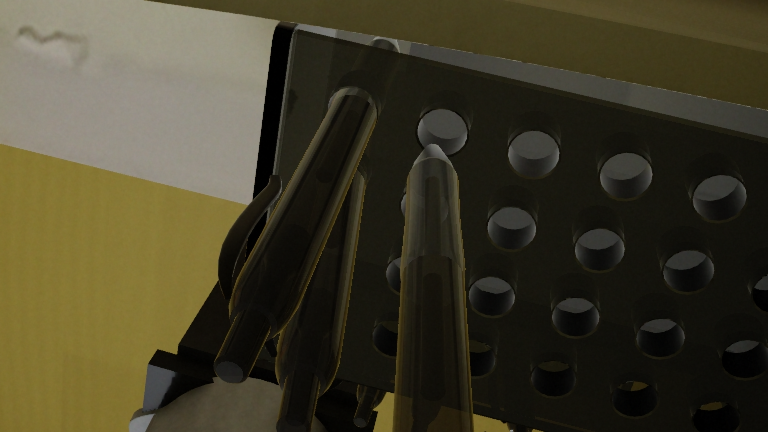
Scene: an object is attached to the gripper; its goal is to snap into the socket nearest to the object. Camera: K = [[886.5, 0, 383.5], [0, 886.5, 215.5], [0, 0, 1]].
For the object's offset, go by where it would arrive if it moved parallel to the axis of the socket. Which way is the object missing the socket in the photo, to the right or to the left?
It's missing it to the left.
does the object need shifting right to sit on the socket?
yes
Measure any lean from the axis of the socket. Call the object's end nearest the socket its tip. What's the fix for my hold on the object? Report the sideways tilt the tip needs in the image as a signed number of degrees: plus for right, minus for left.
6.2°
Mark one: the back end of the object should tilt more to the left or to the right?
left
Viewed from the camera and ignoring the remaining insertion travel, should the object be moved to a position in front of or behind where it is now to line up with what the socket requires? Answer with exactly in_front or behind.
in_front
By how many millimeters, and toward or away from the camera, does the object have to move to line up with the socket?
4 mm toward the camera.
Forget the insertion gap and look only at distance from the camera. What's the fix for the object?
Move it toward the camera.
